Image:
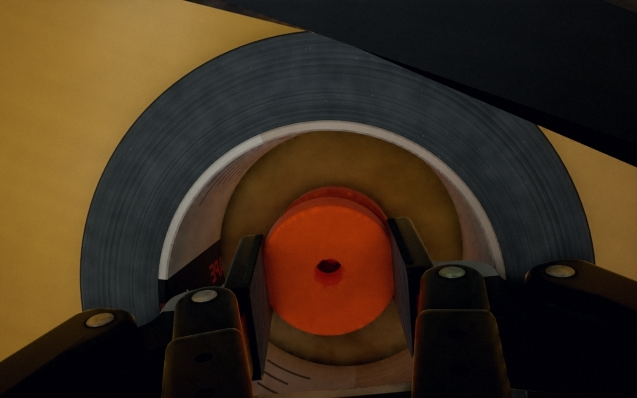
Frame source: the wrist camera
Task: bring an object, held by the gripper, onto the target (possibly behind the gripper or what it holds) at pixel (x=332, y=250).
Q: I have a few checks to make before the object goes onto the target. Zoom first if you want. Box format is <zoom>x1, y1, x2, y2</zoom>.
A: <zoom>220, 140, 420, 340</zoom>
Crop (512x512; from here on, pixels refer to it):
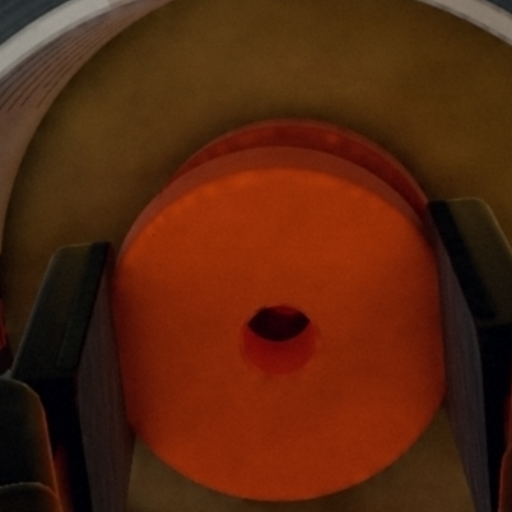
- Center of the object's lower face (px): [277, 307]
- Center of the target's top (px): [288, 283]
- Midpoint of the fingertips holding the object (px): [278, 312]
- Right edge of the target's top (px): [448, 286]
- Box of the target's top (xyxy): [133, 126, 447, 434]
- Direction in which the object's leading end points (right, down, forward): [-0.01, -0.25, 0.97]
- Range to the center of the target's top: 17.0 cm
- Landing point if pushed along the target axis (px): [284, 285]
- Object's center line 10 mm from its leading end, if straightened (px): [270, 330]
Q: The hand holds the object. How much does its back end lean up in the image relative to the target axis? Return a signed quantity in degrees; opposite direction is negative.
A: -7
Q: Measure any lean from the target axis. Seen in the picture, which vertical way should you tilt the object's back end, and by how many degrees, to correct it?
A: Up, 7°
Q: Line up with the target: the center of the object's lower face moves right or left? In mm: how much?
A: Right, 0.4 mm
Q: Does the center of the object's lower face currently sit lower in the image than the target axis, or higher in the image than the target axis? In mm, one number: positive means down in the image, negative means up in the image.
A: 0.3
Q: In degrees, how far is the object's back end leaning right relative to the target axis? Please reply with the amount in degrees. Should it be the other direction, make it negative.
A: 5
